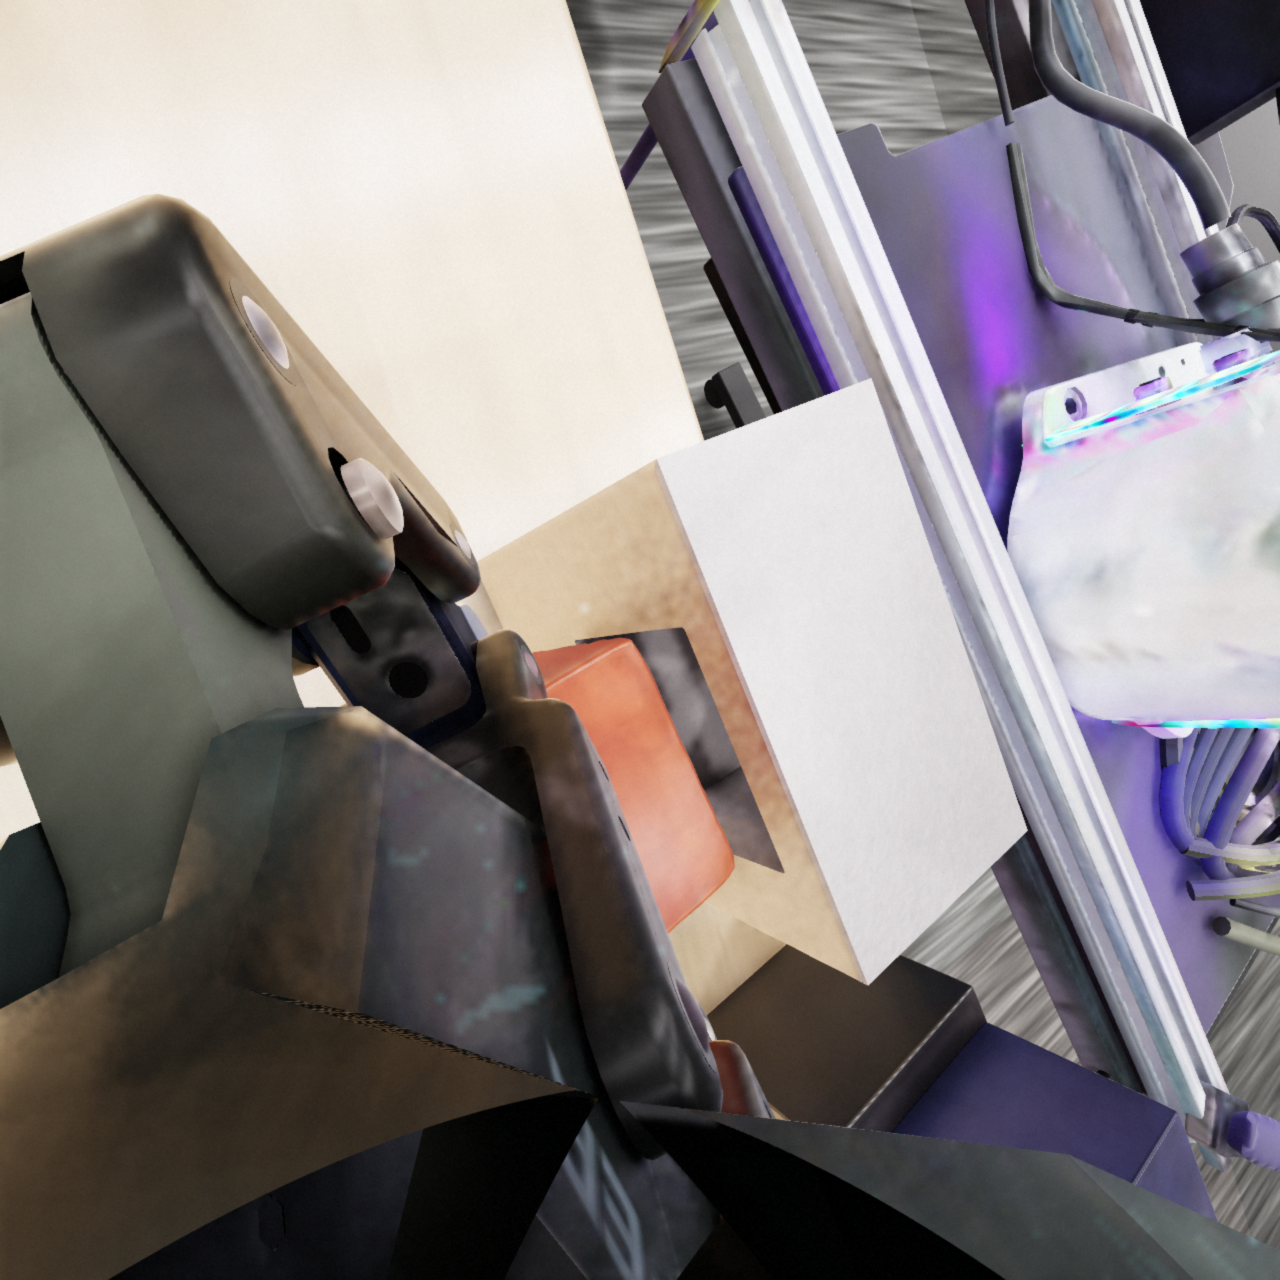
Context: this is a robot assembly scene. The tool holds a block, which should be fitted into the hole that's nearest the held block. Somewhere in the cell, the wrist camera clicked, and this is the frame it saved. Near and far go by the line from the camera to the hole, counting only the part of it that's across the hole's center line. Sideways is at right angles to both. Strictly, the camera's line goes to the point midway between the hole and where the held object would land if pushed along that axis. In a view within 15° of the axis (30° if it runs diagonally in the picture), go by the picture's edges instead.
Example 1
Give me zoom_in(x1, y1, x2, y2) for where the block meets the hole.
zoom_in(400, 440, 950, 990)
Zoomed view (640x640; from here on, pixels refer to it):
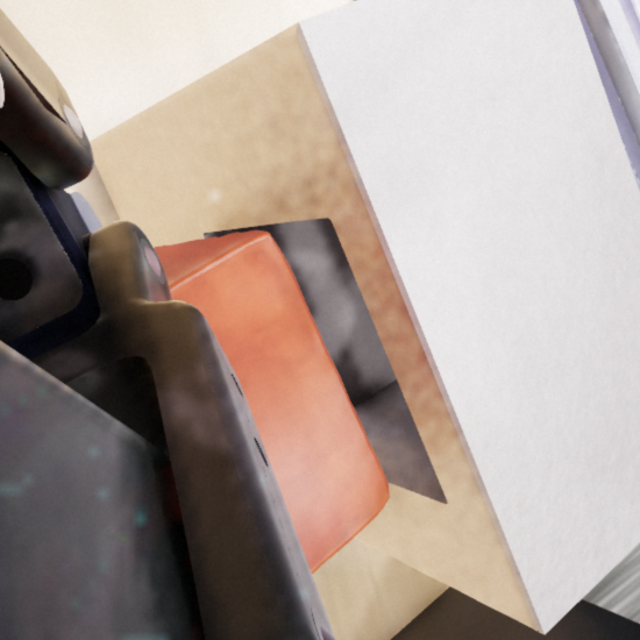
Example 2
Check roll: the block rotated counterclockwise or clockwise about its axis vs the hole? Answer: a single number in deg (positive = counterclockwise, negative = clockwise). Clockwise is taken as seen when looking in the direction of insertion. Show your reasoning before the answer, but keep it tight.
Across its leading end, its midline runs from (201, 237) to (313, 474)
Matched to the hole, that would run from (201, 237) to (313, 474)
So it's rolled about 0°
Final answer: 0
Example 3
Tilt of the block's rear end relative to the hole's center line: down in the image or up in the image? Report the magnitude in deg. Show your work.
Leading end at (258, 359)
10 mm back along its center line: (216, 387)
If it were straight, that would be at (213, 385)
The difference has a component of 3.2 px down in the image
At about 5.66 px/mm, that's 3.2 / 5.66 = 0.6 mm
Its rear end leans asin(0.6 / 10) = 3° that way, so its leading end points up in the image
Final answer: Down, 3°
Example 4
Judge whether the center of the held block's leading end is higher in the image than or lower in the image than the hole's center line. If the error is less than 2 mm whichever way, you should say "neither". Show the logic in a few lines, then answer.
Leading end at (258, 359), hole at (310, 352)
Gap along the axis ≈ 9.4 mm
Pushed straight in, it lands at (299, 335)
Its miss has a component of 20.8 px up in the image
Scale that way ≈ 5.35 px/mm
Offset = 20.8 / 5.35 = 3.9 mm
Final answer: Higher
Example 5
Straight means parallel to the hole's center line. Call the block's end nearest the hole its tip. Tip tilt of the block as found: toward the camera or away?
As found, the tip is tilted 4° away from the camera.
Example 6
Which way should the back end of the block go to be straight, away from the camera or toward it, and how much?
Away from the camera, 4 degrees.
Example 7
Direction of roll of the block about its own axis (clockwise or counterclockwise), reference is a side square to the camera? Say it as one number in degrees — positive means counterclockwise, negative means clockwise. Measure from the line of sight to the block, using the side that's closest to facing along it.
-19
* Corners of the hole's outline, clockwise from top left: (202, 233), (330, 216), (448, 505), (296, 448)
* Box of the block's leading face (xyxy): [146, 224, 399, 498]
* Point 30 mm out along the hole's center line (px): (174, 435)
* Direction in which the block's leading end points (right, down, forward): [0.74, -0.43, 0.51]
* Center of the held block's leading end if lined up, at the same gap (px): (270, 377)
